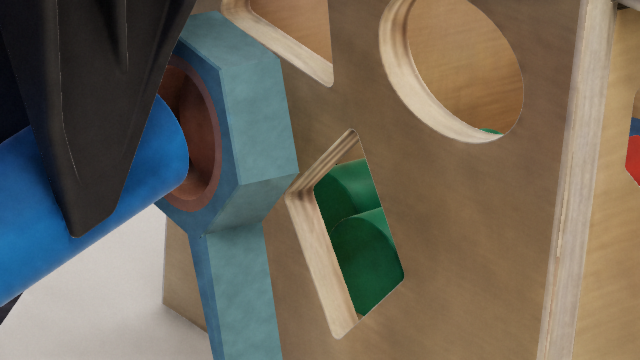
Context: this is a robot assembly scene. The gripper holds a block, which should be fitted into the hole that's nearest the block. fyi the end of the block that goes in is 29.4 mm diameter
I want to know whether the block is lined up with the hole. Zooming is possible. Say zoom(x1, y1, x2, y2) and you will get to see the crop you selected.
zoom(0, 0, 360, 360)
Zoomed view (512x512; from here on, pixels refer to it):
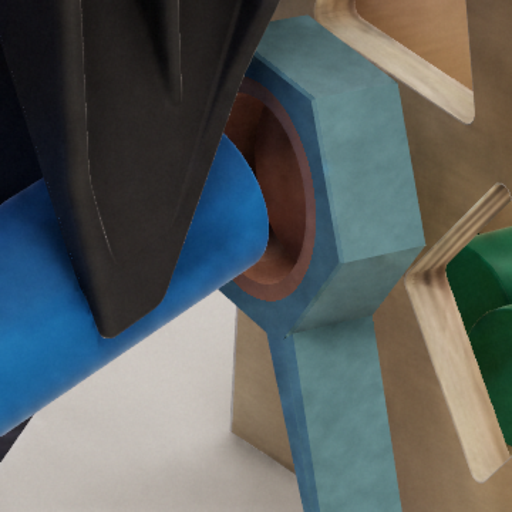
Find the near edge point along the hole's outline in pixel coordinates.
[302, 178]
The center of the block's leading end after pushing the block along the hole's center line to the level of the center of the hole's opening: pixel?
[250, 177]
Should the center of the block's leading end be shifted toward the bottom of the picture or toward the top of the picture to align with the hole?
Down
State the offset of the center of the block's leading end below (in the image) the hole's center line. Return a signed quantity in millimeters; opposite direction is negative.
-1.9
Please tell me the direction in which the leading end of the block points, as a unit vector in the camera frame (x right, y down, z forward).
[0.67, -0.47, 0.57]
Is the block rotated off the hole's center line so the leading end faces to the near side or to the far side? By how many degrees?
4° to the far side
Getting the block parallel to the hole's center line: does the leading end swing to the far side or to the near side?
Near side
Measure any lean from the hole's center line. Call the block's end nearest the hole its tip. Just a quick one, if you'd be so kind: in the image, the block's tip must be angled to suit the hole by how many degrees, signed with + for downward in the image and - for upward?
+18°
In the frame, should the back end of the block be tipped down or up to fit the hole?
up
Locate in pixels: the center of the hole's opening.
[252, 188]
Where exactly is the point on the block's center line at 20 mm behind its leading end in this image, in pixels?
[112, 245]
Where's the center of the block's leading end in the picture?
[204, 186]
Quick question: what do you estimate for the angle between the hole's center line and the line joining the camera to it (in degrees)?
59
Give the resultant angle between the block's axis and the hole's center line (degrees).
19
